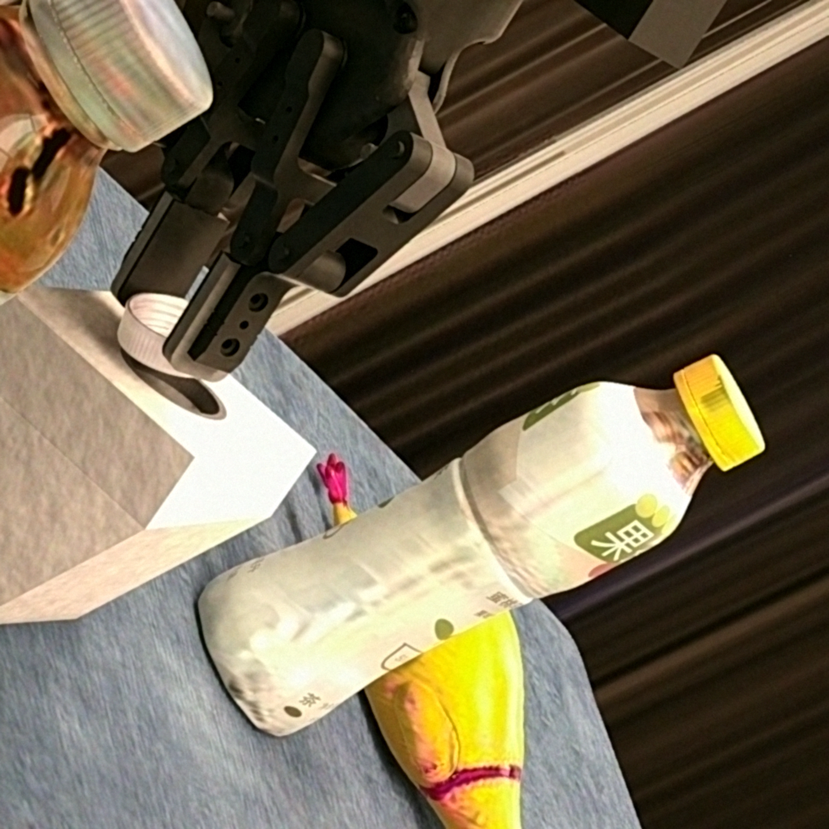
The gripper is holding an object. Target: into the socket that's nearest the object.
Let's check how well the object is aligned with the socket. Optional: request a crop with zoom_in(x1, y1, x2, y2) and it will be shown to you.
zoom_in(50, 260, 270, 480)
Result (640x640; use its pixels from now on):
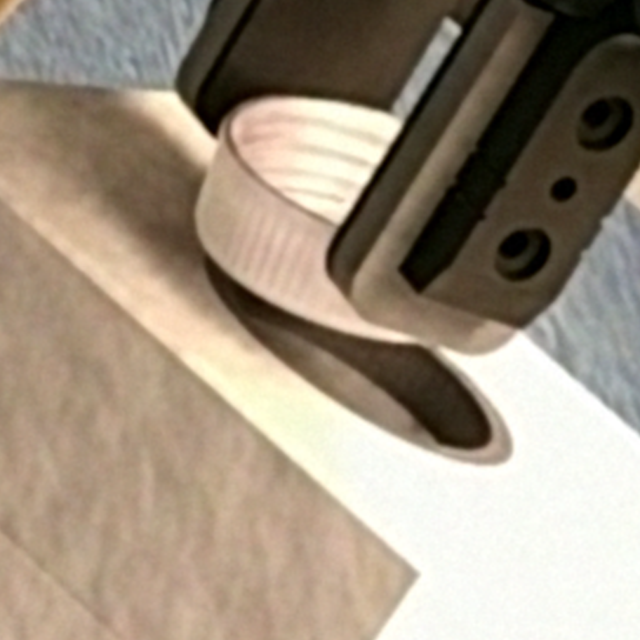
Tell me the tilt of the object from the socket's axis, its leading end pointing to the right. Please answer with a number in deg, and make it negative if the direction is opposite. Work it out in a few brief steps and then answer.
Leading end at (338,267)
10 mm back along its center line: (368,185)
If it were straight, that would be at (390,191)
The difference has a component of 21.3 px to the left
At about 9.69 px/mm, that's 21.3 / 9.69 = 2.2 mm
Its tail end leans asin(2.2 / 10) = 13° that way, so its leading end points to the right
So: 13
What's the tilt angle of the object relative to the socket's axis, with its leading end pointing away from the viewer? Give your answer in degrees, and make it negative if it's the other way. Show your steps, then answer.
If it were straight, the object would be seen about 74° from end-on
It's seen about 66° from end-on
Its tail end leans 74 - 66 = 8° toward the viewer, so its leading end points away from the viewer
So: 8
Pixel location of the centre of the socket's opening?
(360,354)
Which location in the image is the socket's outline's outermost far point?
(385,316)
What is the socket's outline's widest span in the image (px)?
316
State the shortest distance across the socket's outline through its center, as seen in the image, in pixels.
91
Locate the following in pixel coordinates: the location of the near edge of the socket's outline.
(334,393)
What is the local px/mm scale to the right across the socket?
9.6
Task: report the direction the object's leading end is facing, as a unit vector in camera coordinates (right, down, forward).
[-0.36, 0.85, 0.39]
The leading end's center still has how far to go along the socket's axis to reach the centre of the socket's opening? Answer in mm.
6.6 mm
